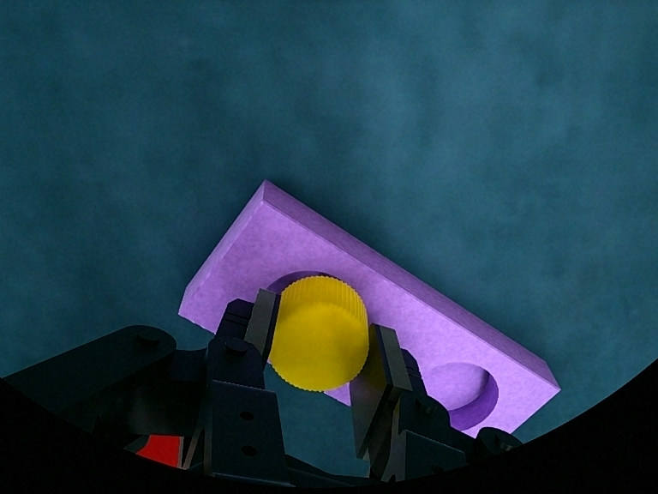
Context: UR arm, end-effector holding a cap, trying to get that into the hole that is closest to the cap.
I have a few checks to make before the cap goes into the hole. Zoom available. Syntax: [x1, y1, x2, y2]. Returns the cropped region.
[190, 160, 450, 420]
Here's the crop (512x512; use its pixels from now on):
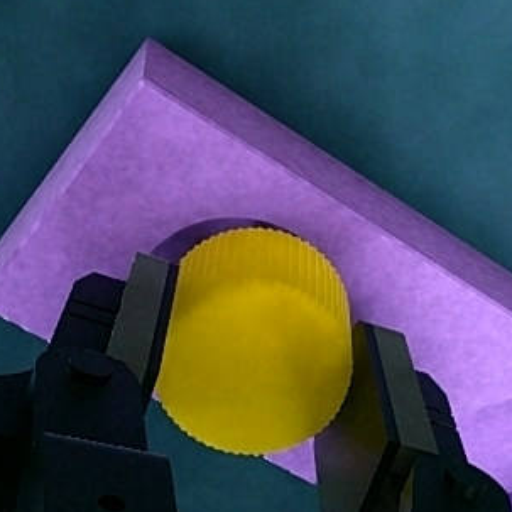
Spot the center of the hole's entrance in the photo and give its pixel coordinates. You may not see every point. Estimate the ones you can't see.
(232, 304)
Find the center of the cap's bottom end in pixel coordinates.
(255, 312)
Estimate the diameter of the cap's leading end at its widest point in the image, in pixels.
188
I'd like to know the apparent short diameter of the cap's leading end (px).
168
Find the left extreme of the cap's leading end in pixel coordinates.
(161, 313)
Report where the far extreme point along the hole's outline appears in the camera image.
(236, 385)
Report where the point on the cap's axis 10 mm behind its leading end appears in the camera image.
(253, 343)
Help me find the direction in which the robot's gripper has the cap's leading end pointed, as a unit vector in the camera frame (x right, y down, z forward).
[0.02, -0.34, 0.94]
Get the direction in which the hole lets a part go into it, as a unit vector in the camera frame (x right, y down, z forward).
[-0.04, -0.47, 0.88]
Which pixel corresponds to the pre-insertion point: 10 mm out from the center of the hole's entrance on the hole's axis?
(233, 342)
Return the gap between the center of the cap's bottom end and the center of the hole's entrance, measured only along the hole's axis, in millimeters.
3.1
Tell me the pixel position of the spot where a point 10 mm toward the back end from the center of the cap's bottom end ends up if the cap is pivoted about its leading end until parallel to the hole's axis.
(257, 351)
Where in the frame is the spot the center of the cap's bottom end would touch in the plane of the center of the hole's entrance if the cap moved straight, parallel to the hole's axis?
(254, 301)
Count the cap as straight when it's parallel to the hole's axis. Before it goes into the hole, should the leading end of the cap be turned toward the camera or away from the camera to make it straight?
toward
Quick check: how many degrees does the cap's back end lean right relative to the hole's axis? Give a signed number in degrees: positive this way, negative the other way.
-3
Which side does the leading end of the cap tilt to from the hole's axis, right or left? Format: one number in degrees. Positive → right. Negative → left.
+3
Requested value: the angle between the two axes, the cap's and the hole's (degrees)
9
